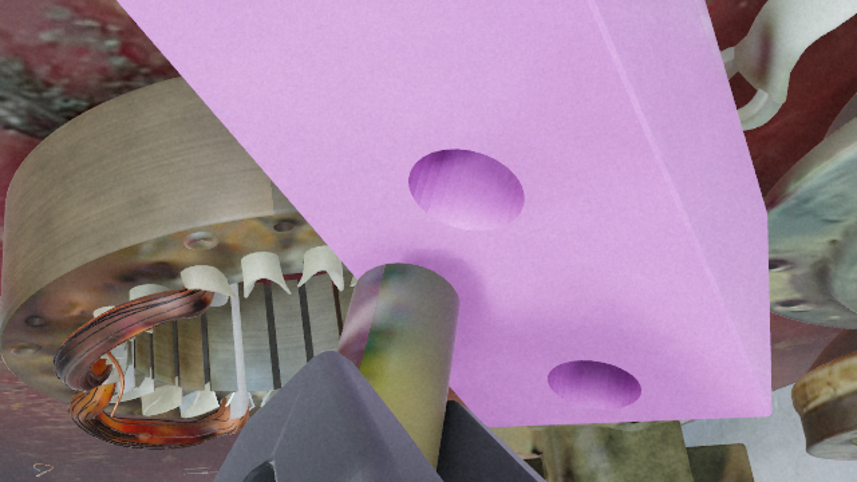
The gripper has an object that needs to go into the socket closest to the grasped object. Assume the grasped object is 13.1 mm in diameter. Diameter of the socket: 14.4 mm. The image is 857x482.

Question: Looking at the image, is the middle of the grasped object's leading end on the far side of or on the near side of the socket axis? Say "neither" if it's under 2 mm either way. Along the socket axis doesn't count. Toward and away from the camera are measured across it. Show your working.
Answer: Leading end at [407, 299], socket at [465, 191]
Gap along the axis ≈ 12.0 mm
Pushed straight in, it lands at [429, 226]
Its miss has a component of 42.9 px to the far side
Scale that way ≈ 5.06 px/mm
Offset = 42.9 / 5.06 = 8.5 mm
Answer: Far side
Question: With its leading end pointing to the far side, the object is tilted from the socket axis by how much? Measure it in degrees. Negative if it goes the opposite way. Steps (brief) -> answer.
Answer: If it were straight, the object would be seen about 57° from end-on
It's seen about 49° from end-on
Its rear end leans 57 - 49 = 8° to the near side, so its leading end points to the far side
Answer: +8
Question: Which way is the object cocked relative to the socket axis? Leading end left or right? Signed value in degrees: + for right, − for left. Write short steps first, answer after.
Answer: Leading end at [407, 299]
10 mm back along its center line: [393, 365]
If it were straight, that would be at [386, 370]
The difference has a component of 5.6 px right
At about 8.77 px/mm, that's 5.6 / 8.77 = 0.6 mm
Its rear end leans asin(0.6 / 10) = 3° that way, so its leading end points left
Answer: -3
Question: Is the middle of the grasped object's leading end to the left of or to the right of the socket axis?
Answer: Left
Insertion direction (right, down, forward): [0.23, -0.76, 0.61]
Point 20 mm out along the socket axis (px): [429, 326]
